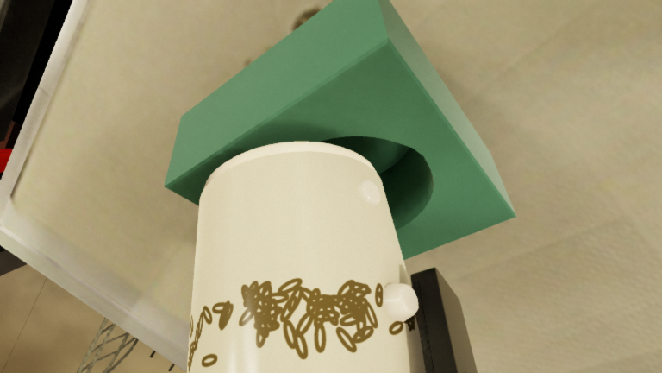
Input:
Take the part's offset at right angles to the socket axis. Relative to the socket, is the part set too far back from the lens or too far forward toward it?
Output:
Too far forward toward the lens, 15.5 mm.

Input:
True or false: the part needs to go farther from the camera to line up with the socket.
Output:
True

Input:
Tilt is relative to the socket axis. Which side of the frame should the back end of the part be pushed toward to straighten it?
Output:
Left

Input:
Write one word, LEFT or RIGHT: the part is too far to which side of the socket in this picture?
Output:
LEFT

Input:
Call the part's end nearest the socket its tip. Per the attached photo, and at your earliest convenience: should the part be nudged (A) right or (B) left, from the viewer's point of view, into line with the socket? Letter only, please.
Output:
A

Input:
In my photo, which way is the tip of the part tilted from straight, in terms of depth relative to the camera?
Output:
Toward the camera

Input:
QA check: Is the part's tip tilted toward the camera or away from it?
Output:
The tip is tilted 10° toward the camera.
